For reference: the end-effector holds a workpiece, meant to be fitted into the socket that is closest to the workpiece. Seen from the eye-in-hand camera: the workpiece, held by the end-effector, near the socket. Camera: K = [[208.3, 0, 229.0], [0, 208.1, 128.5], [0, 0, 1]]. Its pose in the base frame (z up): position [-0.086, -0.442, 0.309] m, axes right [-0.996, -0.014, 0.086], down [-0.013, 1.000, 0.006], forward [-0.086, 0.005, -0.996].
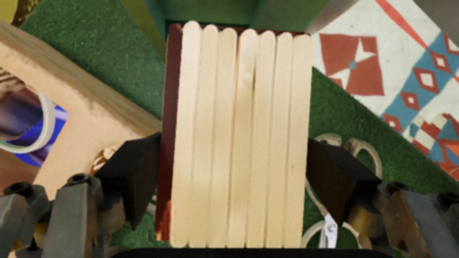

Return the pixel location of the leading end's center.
(235, 52)
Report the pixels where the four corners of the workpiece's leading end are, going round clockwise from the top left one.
(164, 18), (316, 29), (275, 71), (186, 66)
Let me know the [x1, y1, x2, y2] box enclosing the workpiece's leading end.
[164, 18, 316, 71]
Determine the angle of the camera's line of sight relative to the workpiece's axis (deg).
69 deg
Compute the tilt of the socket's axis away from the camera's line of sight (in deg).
64 deg
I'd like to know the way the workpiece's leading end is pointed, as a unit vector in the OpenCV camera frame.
[0.04, -1.00, 0.01]
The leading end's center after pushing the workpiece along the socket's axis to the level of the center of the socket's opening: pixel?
(235, 13)
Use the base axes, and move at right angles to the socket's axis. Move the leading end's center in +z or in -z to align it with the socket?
-z
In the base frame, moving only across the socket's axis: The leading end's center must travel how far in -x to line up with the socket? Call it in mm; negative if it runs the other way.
-19.4
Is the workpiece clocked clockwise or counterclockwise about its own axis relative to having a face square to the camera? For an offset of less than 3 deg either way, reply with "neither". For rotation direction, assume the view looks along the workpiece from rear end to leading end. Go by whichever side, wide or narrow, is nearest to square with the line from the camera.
clockwise
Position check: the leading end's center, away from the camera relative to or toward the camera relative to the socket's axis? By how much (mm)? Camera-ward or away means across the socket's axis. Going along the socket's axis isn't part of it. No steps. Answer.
toward, 16.9 mm
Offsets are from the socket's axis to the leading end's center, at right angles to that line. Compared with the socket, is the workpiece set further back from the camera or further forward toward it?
Further forward
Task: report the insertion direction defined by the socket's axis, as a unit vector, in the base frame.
[0.00, -1.00, 0.00]
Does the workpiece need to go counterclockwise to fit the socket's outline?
No
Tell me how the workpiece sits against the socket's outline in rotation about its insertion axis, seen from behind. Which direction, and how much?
Counterclockwise, 2 degrees
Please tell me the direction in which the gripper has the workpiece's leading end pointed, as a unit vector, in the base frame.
[-0.02, -1.00, -0.01]
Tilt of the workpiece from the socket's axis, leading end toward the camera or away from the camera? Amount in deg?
away, 1 deg
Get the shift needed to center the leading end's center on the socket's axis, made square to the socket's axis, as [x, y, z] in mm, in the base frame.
[19.4, 0.0, -17.7]
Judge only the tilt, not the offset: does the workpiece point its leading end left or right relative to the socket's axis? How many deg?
right, 1 deg
